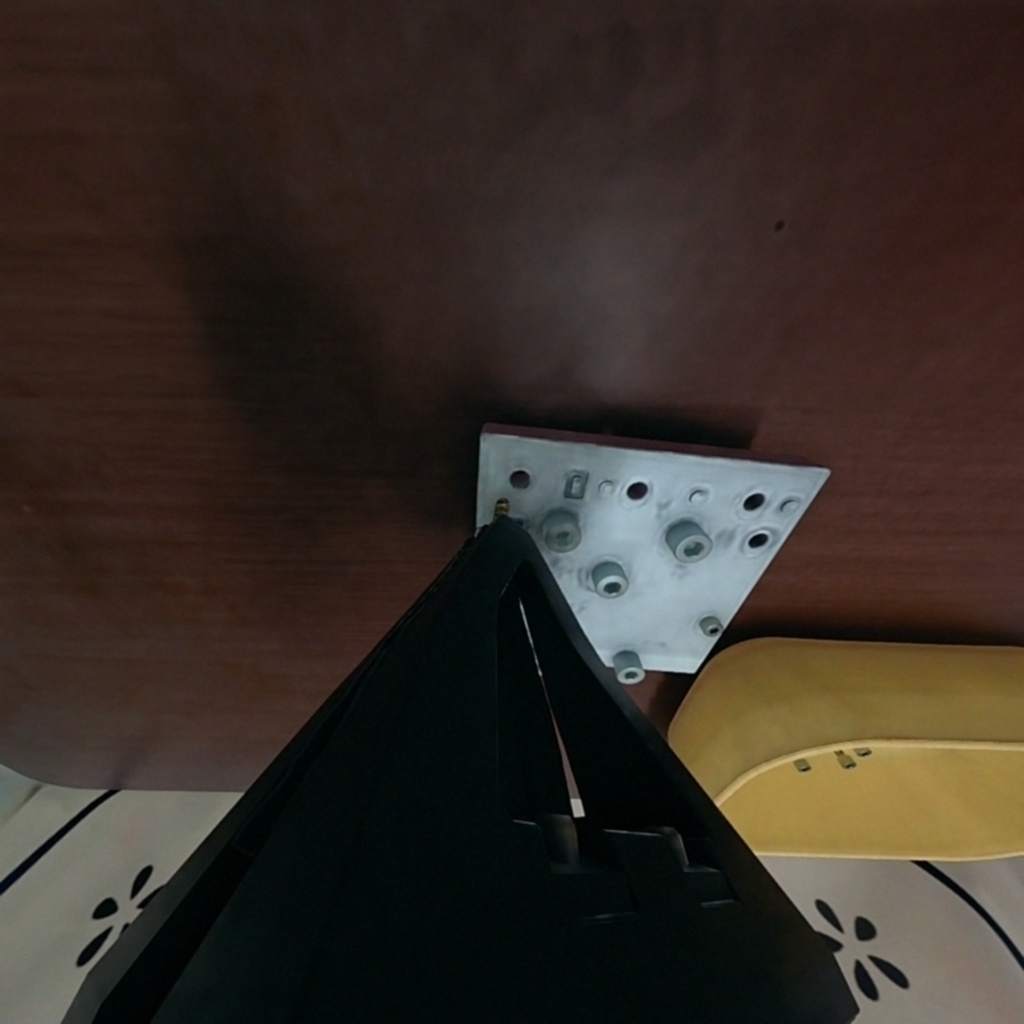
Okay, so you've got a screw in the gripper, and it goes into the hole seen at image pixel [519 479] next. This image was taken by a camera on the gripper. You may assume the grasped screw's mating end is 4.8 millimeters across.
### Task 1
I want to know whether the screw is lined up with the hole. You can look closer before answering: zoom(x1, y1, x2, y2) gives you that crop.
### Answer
zoom(440, 440, 540, 540)
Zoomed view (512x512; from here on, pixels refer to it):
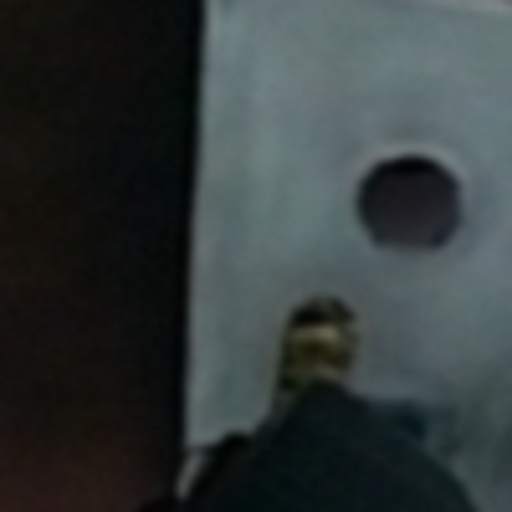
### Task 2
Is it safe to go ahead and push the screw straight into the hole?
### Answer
Not yet. Tilt the screw's tail end 3 degrees to the right and 5 degrees toward the viewer, pivoting on its leading end. Shift the screw 5.3 mm to the right and 8.0 mm toward the viewer. Then push it straight in.
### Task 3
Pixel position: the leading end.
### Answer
(322, 317)
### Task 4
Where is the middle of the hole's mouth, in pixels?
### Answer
(409, 204)
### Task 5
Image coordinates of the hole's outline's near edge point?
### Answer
(411, 157)
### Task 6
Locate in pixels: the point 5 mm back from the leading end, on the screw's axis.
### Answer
(316, 362)
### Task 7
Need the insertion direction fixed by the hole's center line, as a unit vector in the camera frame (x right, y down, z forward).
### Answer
[0.01, -0.52, 0.85]
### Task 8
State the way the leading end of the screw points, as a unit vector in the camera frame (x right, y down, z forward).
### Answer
[0.06, -0.59, 0.80]
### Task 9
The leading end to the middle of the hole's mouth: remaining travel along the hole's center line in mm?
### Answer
0.8 mm
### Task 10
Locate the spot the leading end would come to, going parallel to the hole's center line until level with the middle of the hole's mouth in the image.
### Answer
(323, 311)
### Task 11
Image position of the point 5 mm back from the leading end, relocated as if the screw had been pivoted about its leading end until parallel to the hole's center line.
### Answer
(320, 356)
